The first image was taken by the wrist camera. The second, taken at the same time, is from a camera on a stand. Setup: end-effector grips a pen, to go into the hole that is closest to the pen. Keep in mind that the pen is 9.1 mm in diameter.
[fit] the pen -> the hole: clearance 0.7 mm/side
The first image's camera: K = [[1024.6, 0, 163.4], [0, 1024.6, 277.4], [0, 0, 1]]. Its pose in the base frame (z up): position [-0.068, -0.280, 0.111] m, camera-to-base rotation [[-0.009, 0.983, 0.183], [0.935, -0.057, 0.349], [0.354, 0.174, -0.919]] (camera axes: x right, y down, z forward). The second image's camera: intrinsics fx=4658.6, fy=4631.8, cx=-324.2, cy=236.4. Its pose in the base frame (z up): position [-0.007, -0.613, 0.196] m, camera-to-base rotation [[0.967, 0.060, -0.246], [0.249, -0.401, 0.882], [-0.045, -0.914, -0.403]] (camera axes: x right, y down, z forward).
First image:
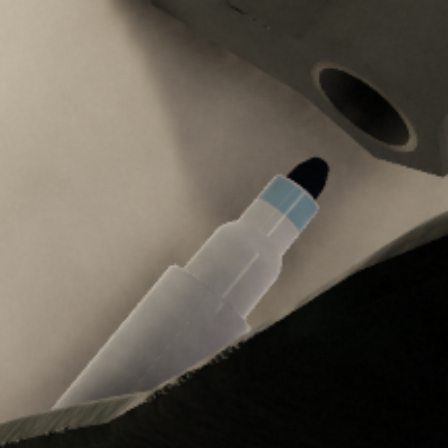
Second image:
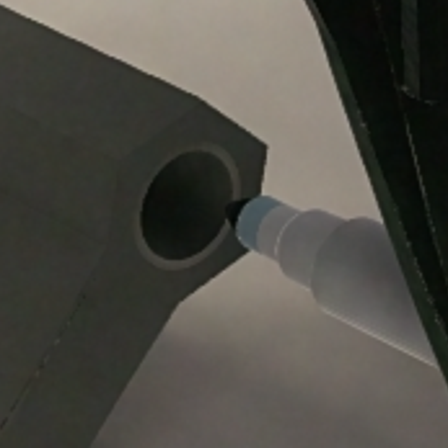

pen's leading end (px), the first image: [323, 161]
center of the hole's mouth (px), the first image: [363, 107]
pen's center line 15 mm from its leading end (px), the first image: [219, 287]
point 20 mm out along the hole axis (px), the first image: [228, 268]
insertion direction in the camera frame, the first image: [0.64, -0.76, 0.10]
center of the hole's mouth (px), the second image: [186, 205]
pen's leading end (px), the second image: [230, 208]
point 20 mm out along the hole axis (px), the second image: [330, 276]
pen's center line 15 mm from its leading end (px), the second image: [340, 261]
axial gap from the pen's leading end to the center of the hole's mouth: 7.2 mm
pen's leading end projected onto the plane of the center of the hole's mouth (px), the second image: [180, 183]
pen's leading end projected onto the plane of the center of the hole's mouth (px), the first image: [372, 102]
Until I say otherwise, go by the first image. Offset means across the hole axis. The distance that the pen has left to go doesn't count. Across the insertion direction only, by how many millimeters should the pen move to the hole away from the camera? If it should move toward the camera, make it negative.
+2.5 mm
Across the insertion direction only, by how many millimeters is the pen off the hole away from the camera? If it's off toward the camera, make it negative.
-2.5 mm
